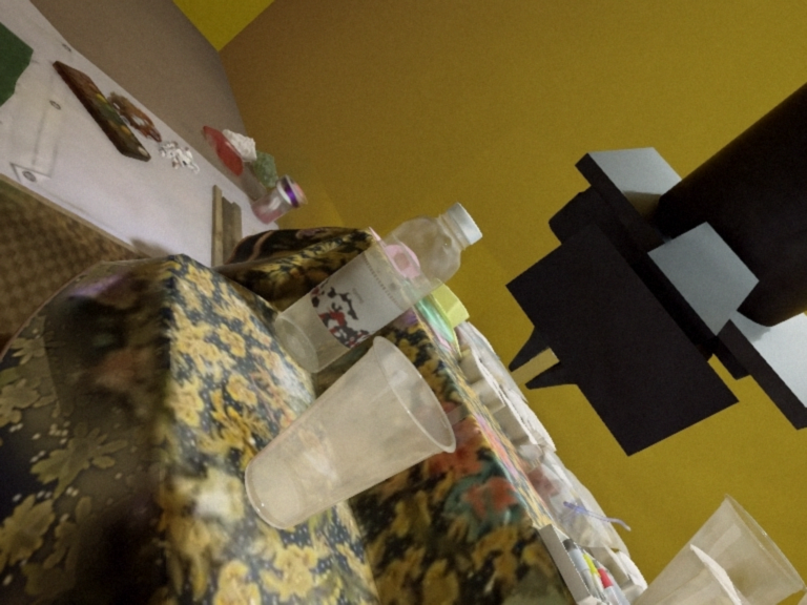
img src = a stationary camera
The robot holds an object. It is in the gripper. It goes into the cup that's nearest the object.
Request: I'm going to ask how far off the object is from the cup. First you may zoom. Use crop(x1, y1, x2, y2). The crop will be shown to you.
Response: crop(290, 245, 650, 605)
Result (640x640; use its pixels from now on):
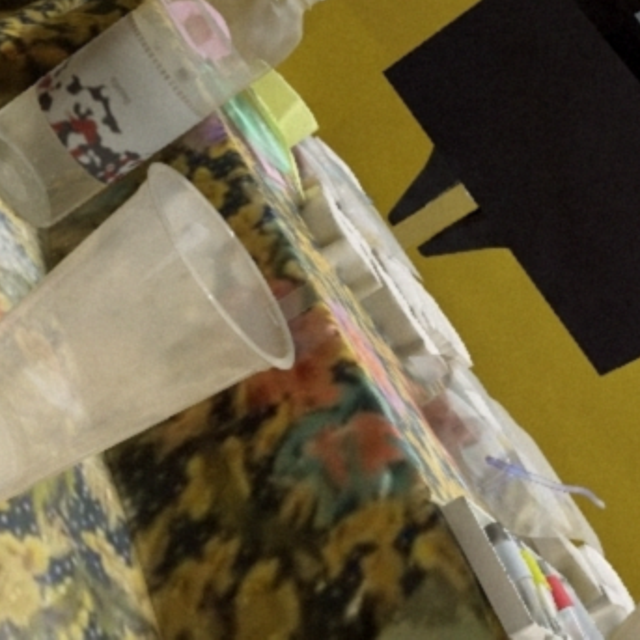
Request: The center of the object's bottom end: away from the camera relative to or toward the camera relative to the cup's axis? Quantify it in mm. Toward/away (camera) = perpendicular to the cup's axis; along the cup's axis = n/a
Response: Can't tell exactly from this view: somewhere between 9.0 mm toward and 3.0 mm away. A closer look or another angle would help.
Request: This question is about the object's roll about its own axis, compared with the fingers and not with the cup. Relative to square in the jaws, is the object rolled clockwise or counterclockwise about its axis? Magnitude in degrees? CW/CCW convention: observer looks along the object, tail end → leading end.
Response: Unclear from this view: somewhere between 1° clockwise and 40° counterclockwise. A closer look or another angle would help.
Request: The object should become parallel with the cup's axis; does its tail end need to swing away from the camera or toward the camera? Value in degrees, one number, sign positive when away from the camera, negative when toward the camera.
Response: 25
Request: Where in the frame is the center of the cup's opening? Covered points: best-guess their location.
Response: (224, 259)
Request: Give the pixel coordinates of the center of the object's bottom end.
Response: (272, 317)
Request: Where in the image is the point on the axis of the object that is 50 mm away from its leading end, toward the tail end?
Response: (382, 248)
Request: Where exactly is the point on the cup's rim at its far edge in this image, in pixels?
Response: (245, 250)
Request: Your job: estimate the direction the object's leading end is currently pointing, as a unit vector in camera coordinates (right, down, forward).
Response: [-0.63, 0.57, 0.54]
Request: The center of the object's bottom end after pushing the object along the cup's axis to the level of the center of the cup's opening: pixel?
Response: (266, 321)
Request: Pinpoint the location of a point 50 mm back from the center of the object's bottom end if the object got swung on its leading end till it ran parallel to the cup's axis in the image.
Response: (394, 233)
